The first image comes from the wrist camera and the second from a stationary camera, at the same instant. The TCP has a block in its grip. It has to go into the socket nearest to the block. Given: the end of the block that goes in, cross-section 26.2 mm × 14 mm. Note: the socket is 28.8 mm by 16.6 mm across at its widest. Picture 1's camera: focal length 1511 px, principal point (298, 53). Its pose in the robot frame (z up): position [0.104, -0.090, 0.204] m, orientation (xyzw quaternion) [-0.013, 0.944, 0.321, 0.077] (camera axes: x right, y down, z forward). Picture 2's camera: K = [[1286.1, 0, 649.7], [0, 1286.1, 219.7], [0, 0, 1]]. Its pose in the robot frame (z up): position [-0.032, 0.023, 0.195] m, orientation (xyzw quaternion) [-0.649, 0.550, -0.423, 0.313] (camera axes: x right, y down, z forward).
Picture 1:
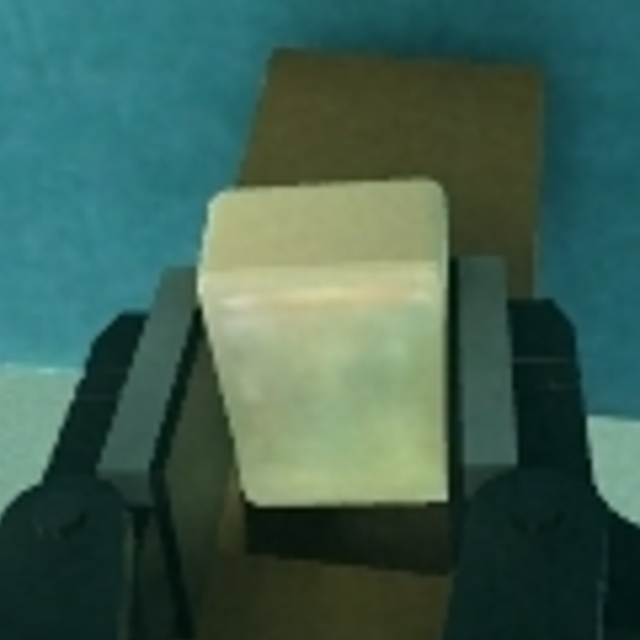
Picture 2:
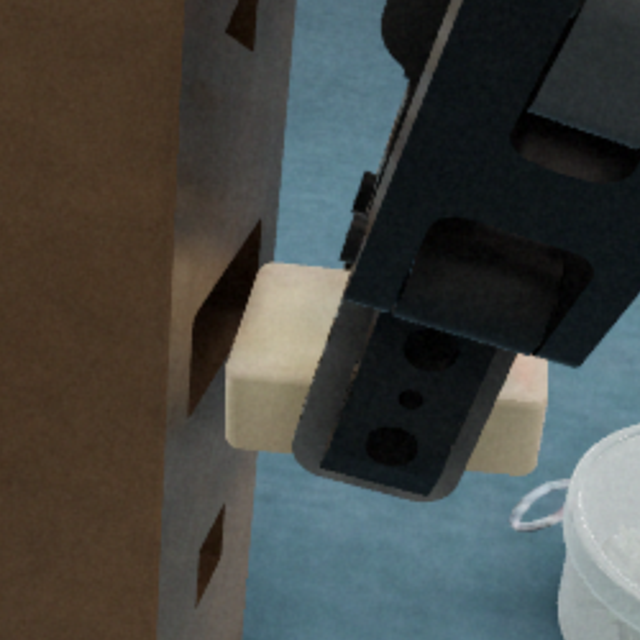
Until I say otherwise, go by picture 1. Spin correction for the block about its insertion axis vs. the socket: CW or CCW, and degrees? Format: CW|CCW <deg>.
CW 4.3
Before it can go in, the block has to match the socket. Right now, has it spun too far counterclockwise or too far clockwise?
counterclockwise
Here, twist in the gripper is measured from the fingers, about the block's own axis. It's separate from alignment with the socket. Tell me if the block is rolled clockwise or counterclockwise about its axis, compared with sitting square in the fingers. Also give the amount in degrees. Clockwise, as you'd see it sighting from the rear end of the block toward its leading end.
0.3 degrees clockwise
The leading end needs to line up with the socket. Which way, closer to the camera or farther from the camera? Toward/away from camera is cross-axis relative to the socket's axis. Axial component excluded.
closer
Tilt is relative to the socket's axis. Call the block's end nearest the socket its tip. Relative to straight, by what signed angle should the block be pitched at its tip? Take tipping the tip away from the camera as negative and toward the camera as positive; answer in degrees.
+2.4°
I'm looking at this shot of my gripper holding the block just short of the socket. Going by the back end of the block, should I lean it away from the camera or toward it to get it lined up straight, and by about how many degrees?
Away from the camera, 2.4°
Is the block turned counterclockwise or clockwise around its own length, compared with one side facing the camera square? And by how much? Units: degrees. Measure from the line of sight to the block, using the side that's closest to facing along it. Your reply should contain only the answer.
10.2 degrees clockwise
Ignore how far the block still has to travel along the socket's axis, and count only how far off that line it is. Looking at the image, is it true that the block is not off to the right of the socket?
No
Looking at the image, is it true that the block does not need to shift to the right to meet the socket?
Yes
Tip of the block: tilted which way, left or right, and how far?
5.2° to the right
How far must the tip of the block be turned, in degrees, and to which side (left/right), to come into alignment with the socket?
5.2 degrees, left
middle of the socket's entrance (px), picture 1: (340, 505)
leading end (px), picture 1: (352, 462)
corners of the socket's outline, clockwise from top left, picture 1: (237, 438), (462, 463), (452, 578), (212, 550)
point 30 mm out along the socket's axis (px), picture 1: (338, 340)
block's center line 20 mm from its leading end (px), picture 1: (336, 360)
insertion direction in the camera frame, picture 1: [0.02, 0.79, 0.61]
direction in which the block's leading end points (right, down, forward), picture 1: [0.12, 0.76, 0.63]
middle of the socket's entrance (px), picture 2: (226, 313)
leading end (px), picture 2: (239, 348)
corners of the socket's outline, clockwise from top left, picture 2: (262, 214), (255, 309), (187, 421), (192, 317)
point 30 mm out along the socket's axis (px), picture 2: (439, 354)
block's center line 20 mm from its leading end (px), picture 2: (383, 363)
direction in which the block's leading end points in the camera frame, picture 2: [-0.99, -0.11, -0.11]
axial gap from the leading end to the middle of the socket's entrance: 2.4 mm
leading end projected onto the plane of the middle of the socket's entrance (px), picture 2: (222, 345)
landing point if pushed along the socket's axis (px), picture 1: (352, 474)
